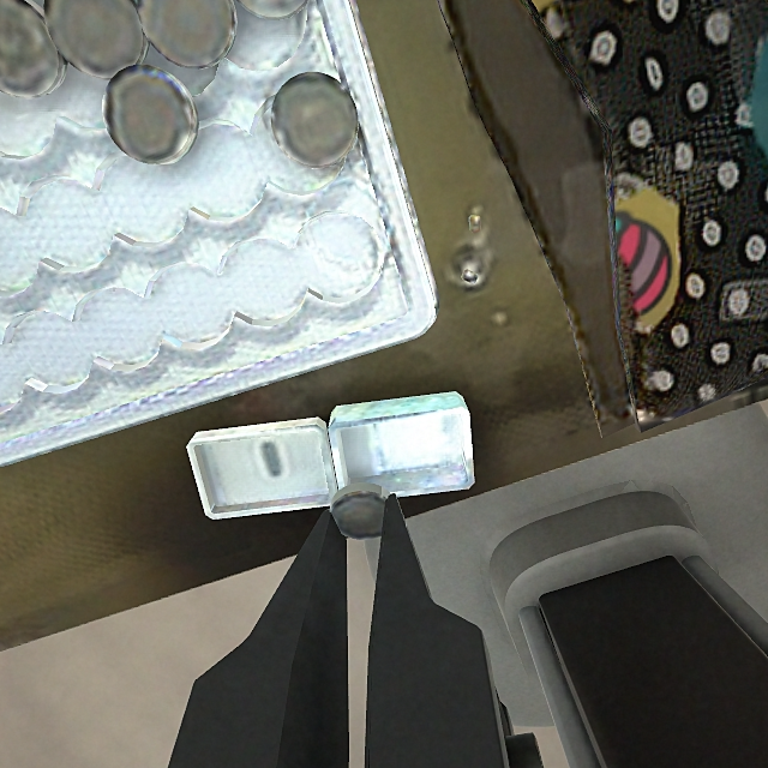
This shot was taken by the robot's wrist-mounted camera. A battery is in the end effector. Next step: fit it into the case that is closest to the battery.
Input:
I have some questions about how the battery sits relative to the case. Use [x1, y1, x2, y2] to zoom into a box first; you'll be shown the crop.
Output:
[150, 270, 520, 640]
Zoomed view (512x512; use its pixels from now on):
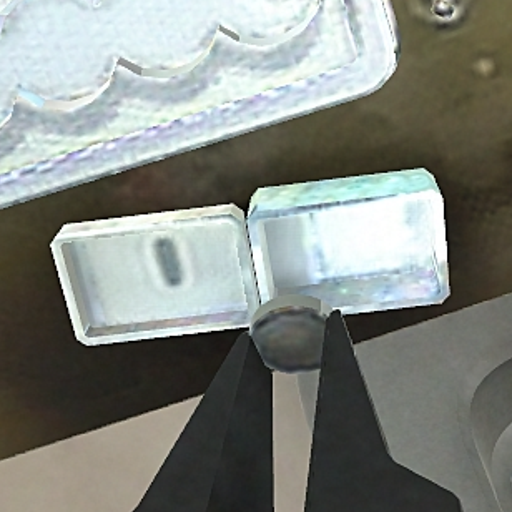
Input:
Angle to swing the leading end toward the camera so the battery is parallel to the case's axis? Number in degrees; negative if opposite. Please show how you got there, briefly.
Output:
Leading end at (295, 324)
10 mm back along its center line: (293, 387)
If it were straight, that would be at (294, 373)
The difference has a component of 14.7 px away from the camera
At about 7.39 px/mm, that's 14.7 / 7.39 = 2.0 mm
Its tail end leans asin(2.0 / 10) = 12° that way, so its leading end points toward the camera
Answer: -12
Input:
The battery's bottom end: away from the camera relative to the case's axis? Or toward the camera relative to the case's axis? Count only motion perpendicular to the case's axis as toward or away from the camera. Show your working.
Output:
Leading end at (295, 324), case at (350, 258)
Gap along the axis ≈ 13.1 mm
Pushed straight in, it lands at (297, 274)
Its miss has a component of 13.6 px away from the camera
Scale that way ≈ 6.28 px/mm
Offset = 13.6 / 6.28 = 2.2 mm
Answer: Away
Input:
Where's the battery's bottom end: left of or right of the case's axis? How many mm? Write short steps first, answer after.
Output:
Leading end at (295, 324), case at (350, 258)
Gap along the axis ≈ 13.1 mm
Pushed straight in, it lands at (297, 274)
Its miss has a component of 53.4 px left
Scale that way ≈ 7.04 px/mm
Offset = 53.4 / 7.04 = 7.6 mm
Answer: Left, 7.6 mm
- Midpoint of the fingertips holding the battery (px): (299, 324)
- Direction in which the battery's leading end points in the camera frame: [-0.01, -0.52, 0.85]
